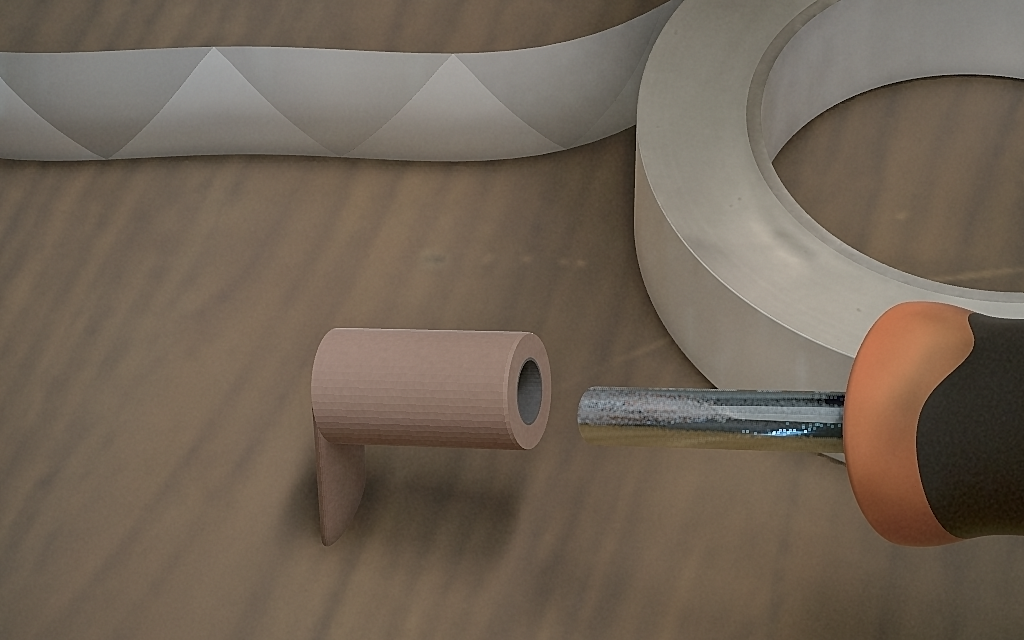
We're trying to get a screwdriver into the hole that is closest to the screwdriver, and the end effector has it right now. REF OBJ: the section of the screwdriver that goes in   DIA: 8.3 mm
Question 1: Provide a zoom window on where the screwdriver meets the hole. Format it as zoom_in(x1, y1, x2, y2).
zoom_in(430, 220, 840, 630)
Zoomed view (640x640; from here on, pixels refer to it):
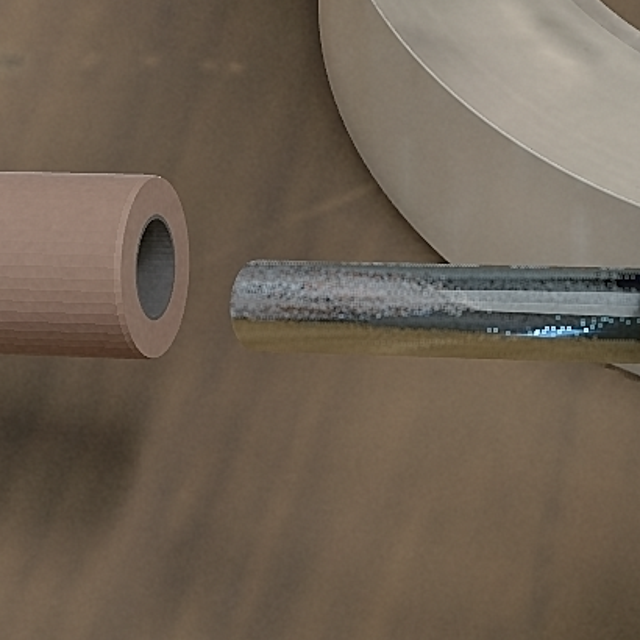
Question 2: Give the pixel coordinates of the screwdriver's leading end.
[254, 305]
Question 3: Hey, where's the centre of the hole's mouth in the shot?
[155, 267]
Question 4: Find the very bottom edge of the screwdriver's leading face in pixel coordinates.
[253, 351]
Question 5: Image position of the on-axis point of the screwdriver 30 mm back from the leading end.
[537, 312]
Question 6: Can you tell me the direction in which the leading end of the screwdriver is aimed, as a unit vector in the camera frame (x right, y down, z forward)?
[-0.81, 0.00, 0.58]
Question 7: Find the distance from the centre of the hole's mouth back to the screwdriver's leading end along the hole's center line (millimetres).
12 mm
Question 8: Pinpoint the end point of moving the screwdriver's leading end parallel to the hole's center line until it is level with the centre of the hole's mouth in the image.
[131, 301]
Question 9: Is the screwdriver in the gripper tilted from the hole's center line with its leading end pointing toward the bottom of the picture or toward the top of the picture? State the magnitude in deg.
0 deg
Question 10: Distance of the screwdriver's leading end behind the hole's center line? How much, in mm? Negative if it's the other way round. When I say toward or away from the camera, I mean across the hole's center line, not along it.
-6
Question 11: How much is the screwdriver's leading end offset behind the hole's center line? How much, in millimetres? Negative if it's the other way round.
-6
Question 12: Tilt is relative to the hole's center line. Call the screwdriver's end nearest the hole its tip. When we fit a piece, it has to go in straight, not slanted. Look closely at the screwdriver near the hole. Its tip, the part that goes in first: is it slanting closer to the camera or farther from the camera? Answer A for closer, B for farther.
B
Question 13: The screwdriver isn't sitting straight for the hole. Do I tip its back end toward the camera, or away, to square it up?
Away
